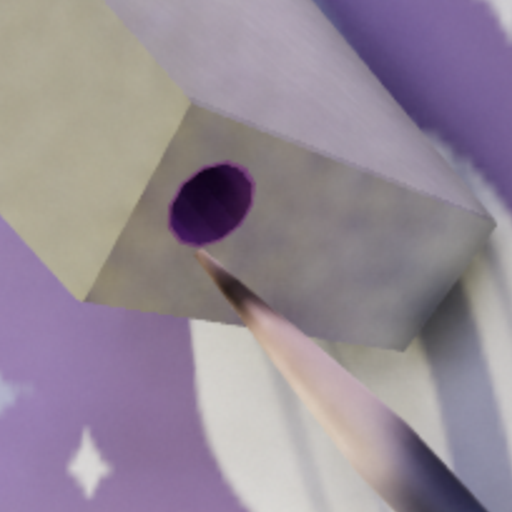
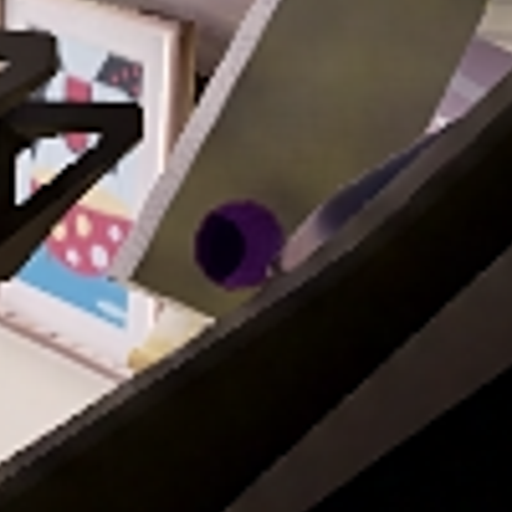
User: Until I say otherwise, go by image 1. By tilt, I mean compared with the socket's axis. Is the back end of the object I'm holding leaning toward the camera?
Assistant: No.

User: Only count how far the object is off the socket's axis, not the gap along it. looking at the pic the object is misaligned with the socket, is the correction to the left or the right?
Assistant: to the right

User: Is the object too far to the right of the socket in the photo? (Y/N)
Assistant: N

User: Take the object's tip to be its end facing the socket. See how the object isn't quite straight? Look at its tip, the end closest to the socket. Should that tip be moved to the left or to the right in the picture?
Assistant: Right

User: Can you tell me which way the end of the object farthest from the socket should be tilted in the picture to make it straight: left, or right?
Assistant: Left
